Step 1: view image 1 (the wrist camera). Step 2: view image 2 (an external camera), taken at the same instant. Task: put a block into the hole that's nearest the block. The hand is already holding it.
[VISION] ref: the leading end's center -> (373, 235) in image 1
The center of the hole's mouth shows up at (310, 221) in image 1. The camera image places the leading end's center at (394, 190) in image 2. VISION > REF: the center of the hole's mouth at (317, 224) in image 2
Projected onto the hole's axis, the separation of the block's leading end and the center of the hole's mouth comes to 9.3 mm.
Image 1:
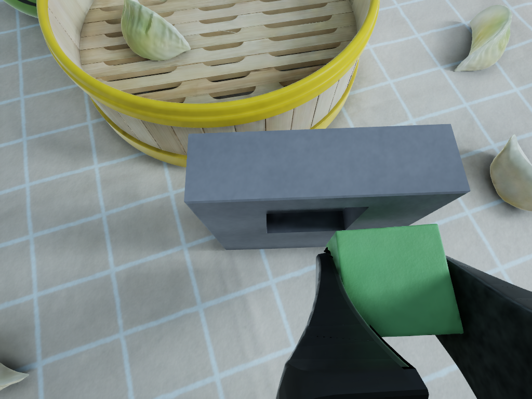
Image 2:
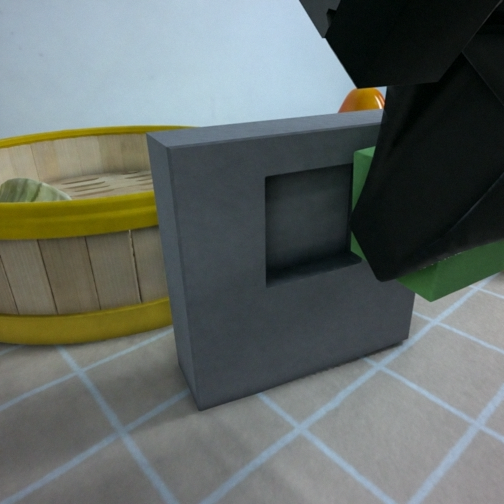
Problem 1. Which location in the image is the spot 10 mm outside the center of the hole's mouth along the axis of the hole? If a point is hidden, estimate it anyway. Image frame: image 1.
(312, 244)
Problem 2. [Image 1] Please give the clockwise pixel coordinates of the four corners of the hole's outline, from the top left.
(265, 210), (369, 206), (345, 230), (266, 233)
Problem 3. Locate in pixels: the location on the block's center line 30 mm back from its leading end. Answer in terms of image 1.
(387, 316)
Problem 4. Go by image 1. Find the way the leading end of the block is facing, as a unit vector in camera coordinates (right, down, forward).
[-0.05, -0.95, 0.30]
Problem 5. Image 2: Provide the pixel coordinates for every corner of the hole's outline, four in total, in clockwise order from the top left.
(263, 176), (371, 159), (361, 263), (265, 288)
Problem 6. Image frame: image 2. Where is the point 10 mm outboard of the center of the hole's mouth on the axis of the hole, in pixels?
(335, 235)
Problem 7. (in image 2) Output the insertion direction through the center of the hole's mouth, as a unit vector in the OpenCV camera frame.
[-0.41, -0.38, 0.83]
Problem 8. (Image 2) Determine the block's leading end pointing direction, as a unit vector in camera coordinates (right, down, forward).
[-0.43, -0.41, 0.80]
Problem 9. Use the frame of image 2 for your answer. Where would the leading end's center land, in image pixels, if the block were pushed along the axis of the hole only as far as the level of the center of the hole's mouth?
(375, 183)
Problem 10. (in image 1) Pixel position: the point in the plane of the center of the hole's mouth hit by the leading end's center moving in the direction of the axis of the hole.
(369, 213)
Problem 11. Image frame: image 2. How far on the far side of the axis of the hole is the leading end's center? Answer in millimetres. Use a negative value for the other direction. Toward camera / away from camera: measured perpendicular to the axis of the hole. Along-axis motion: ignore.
15
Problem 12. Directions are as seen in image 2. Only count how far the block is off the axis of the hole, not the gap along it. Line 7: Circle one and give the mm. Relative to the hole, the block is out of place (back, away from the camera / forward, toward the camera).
Back, away from the camera, 15 mm
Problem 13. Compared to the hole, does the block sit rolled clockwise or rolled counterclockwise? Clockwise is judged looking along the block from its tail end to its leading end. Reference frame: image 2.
Counterclockwise
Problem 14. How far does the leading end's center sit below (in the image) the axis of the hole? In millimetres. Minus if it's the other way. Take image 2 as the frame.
-20
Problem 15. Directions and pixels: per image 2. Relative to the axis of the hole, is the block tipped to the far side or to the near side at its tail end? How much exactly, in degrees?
Far side, 2°
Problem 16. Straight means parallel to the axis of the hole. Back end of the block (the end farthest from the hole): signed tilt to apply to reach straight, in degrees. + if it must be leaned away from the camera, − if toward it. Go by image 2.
-2°
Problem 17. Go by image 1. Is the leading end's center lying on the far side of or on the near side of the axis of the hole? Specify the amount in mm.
Near side, 5 mm
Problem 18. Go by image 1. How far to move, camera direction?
5 mm away from the camera.
